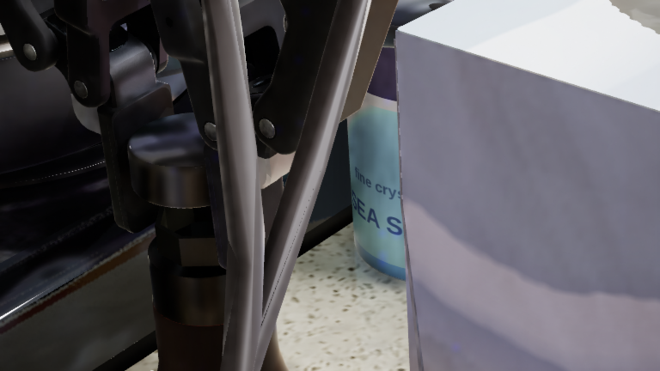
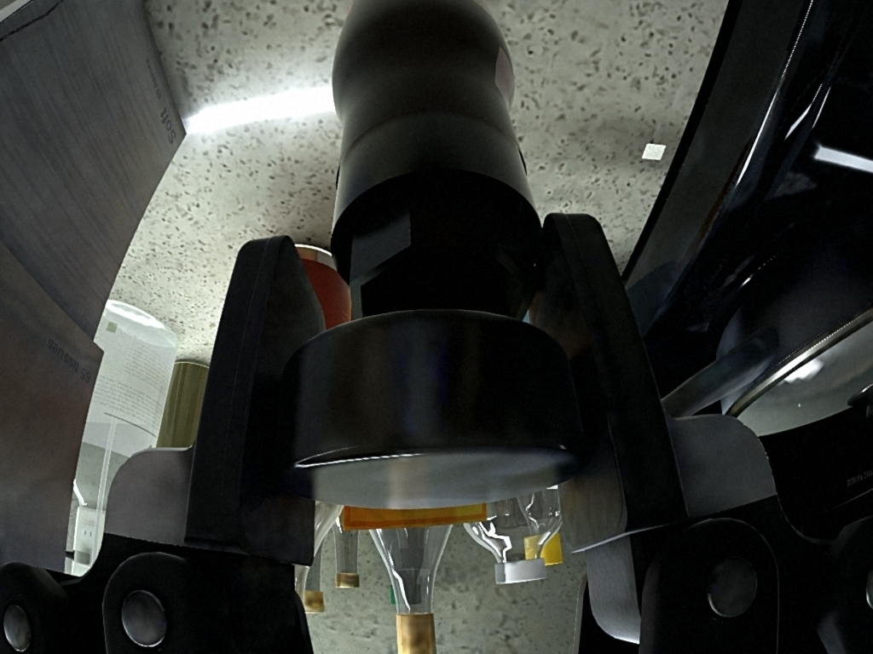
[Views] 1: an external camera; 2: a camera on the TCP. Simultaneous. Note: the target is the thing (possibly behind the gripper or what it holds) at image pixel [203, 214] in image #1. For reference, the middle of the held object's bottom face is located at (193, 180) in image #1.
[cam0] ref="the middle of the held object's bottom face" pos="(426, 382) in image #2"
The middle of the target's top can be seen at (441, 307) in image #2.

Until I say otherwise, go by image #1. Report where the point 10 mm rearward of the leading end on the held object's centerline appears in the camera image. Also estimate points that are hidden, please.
(190, 146)
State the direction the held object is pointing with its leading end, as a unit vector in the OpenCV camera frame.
[0.05, 0.88, 0.47]
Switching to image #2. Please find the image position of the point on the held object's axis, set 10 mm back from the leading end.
(431, 467)
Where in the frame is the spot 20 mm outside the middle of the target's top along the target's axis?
(453, 446)
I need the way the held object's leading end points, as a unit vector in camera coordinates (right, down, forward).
[-0.06, -0.86, 0.51]
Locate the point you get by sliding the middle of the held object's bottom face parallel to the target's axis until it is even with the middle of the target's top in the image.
(421, 287)
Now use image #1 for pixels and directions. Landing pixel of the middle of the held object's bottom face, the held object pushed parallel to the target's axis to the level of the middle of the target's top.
(198, 224)
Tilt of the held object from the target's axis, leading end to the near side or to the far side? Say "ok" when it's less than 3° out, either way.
ok
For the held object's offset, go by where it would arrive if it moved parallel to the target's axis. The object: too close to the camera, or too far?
Too close
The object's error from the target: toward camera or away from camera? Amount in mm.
Toward camera, 5.2 mm.
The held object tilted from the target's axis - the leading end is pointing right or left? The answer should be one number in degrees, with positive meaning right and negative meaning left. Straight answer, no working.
-1
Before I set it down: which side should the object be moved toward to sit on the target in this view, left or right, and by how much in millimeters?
Right, 1.7 millimeters
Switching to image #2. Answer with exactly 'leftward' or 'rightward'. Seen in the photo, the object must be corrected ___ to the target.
rightward
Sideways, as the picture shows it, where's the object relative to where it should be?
Too far left
